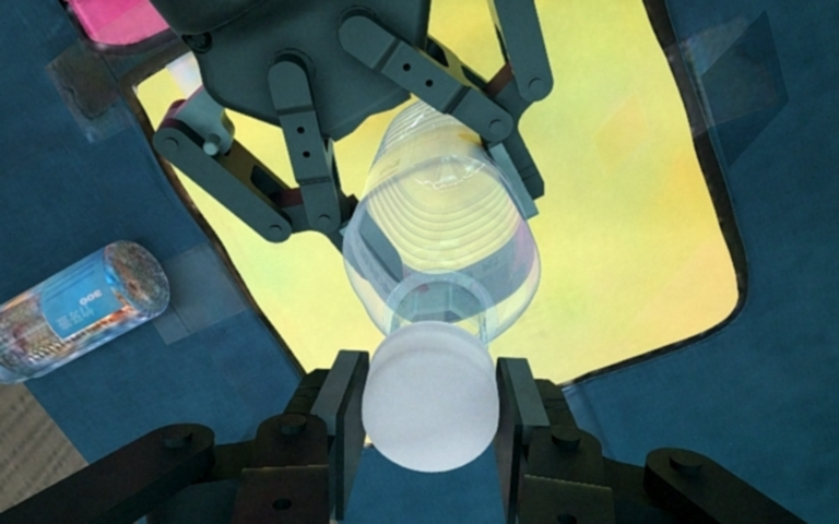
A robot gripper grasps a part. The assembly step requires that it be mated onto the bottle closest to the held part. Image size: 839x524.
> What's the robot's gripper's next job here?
Tilt the part's tail end 4° away from the camera, pivoting on its leading end. Shift the part 2 mm right and 4 mm toward the camera. Then push it straight on.

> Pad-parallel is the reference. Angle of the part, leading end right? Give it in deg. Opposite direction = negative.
0
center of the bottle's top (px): (439, 350)
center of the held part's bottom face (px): (431, 378)
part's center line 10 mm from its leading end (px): (430, 399)
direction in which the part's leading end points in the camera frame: [0.04, -0.33, 0.94]
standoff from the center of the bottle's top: 7 mm
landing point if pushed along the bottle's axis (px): (432, 363)
